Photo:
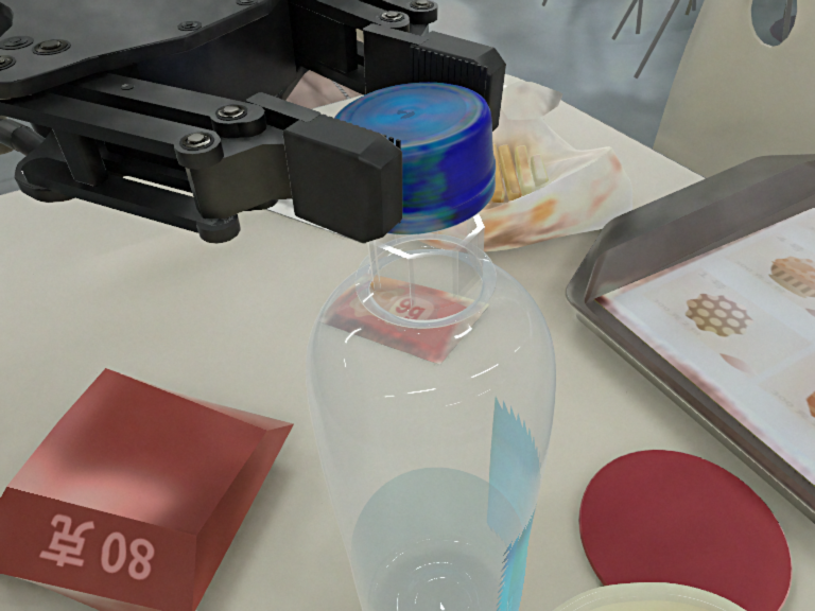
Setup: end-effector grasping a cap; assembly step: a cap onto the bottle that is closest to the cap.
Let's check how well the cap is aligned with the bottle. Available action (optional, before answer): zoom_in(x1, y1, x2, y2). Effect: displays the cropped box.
zoom_in(280, 70, 550, 340)
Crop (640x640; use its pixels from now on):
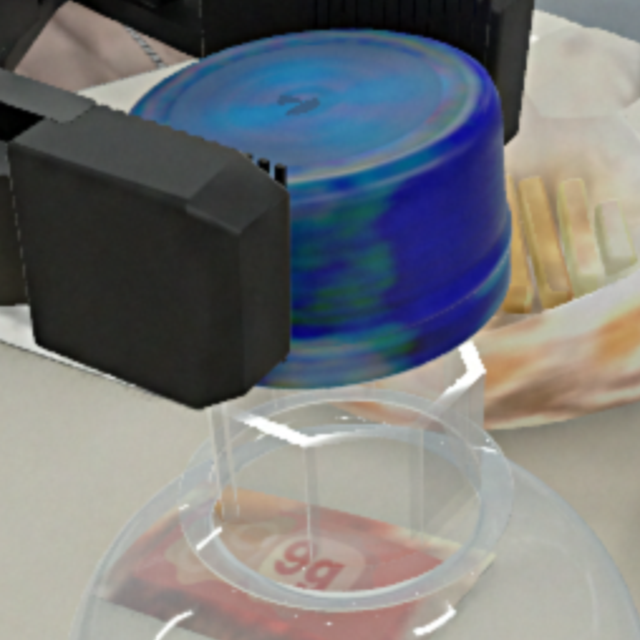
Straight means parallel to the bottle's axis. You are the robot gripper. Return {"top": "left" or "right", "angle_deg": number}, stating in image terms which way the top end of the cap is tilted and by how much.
{"top": "left", "angle_deg": 4}
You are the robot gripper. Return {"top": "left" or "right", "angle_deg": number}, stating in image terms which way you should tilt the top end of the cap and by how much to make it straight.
{"top": "right", "angle_deg": 4}
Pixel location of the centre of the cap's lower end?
(328, 287)
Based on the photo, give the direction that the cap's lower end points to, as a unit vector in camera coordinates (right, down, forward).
[0.12, 0.74, 0.66]
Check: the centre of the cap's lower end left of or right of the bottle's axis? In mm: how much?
1 mm left
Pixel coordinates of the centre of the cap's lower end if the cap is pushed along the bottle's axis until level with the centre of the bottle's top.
(332, 358)
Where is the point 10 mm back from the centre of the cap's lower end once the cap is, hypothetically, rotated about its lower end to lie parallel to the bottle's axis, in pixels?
(323, 183)
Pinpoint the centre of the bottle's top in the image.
(338, 358)
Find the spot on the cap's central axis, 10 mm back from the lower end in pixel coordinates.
(315, 182)
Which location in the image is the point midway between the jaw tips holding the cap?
(408, 175)
